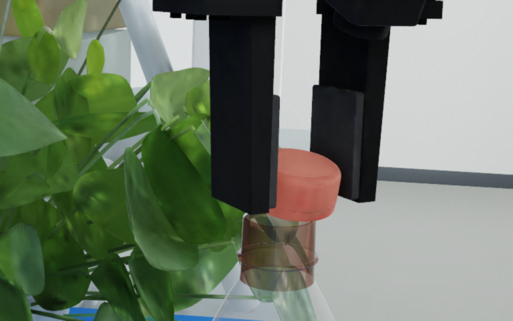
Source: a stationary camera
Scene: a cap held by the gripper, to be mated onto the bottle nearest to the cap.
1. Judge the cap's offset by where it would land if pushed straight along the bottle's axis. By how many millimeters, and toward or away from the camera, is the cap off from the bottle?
3 mm toward the camera.
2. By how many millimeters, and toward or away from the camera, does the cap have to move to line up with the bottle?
3 mm away from the camera.
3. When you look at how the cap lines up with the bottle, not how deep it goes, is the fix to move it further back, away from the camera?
Yes
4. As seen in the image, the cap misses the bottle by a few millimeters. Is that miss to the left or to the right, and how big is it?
To the right, 4 mm
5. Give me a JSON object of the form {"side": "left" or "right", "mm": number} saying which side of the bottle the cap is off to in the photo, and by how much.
{"side": "right", "mm": 4}
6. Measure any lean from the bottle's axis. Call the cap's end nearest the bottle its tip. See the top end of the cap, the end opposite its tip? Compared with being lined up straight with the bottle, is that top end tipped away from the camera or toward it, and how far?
Toward the camera, 10 degrees.
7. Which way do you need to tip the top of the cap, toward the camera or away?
away
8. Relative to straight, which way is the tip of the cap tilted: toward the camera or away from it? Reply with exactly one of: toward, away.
away
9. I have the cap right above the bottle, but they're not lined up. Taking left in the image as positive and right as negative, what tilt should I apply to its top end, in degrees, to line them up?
6°
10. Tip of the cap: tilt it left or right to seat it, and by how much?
Right by 6°
